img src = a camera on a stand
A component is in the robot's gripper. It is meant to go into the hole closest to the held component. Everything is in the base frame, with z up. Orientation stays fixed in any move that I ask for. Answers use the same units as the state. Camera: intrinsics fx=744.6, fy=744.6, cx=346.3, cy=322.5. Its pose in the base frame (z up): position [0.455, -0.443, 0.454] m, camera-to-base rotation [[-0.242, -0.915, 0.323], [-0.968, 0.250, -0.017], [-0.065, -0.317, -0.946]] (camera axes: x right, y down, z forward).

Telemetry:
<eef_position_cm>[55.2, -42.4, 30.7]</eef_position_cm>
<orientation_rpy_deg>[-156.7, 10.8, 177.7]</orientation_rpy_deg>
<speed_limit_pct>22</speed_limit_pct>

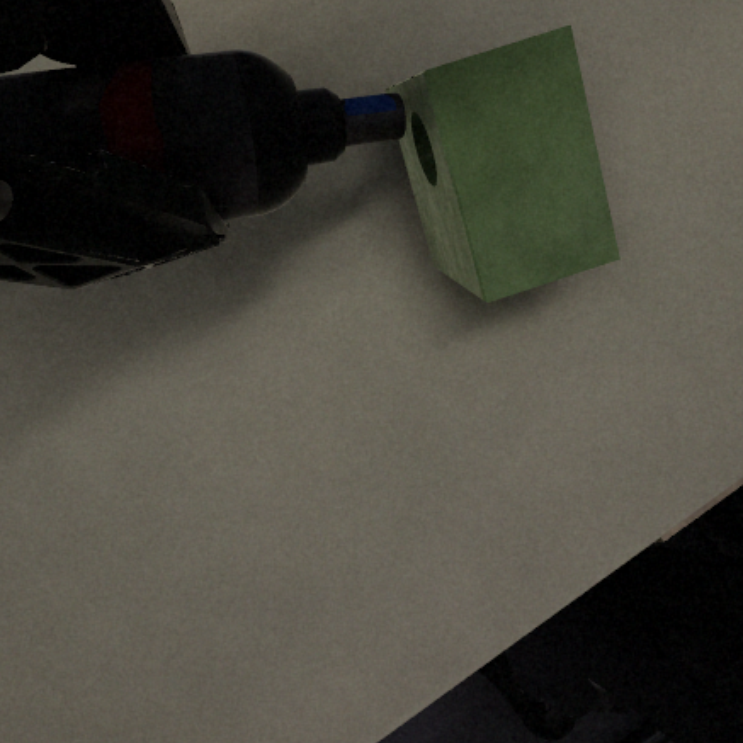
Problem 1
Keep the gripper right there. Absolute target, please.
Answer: [55.2, -42.4, 30.7]
